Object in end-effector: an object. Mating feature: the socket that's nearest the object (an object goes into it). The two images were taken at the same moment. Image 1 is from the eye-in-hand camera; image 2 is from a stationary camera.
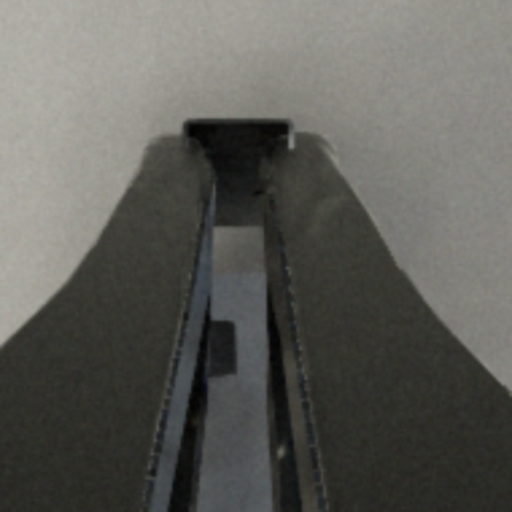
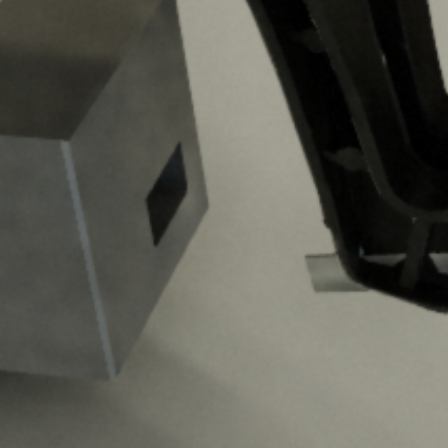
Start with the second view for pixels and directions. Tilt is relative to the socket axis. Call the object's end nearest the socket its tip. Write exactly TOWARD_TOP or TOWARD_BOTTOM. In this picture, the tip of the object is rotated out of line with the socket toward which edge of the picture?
TOWARD_BOTTOM
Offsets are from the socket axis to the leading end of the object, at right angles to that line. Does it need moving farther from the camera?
Yes.
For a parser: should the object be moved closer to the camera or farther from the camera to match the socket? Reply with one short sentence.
It should be moved farther from the camera.
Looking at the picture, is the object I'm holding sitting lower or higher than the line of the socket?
lower
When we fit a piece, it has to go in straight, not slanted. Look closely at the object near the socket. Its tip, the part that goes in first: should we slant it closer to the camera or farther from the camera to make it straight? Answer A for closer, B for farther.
A
